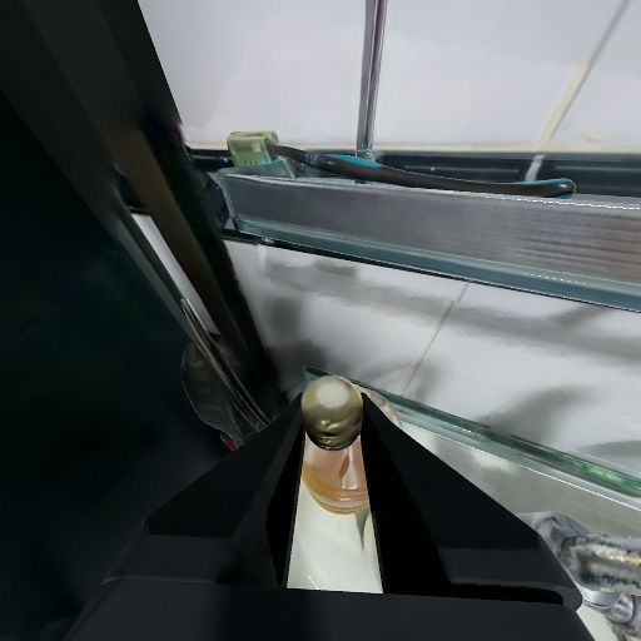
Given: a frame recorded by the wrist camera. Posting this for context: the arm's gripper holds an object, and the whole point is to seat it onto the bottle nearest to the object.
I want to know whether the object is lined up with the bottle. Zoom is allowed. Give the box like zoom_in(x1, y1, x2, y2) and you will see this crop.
zoom_in(270, 360, 430, 520)
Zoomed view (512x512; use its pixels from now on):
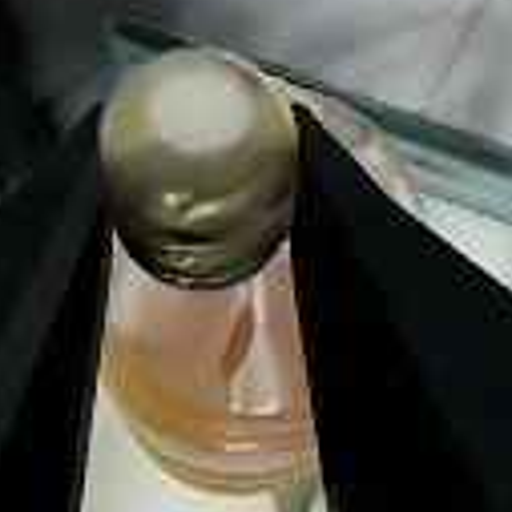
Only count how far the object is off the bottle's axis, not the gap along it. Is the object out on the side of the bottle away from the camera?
No
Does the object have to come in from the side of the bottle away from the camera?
No
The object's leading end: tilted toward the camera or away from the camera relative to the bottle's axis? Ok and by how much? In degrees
Toward, 1°
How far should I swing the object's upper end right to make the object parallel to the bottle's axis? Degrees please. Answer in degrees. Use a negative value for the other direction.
1
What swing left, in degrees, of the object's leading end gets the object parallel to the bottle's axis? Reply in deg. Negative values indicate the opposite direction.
1
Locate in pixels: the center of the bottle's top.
(264, 136)
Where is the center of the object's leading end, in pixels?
(200, 187)
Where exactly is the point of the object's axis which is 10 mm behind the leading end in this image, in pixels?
(200, 161)
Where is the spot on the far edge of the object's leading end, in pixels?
(211, 101)
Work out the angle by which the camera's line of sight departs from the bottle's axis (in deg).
24°
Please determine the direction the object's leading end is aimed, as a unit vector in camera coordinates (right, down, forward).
[0.04, 0.71, 0.70]
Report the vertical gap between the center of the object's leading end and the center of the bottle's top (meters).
0.005 m
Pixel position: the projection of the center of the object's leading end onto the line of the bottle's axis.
(267, 123)
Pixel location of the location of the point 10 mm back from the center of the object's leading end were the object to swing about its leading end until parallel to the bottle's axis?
(200, 161)
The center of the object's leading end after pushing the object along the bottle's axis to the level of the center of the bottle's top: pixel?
(200, 199)
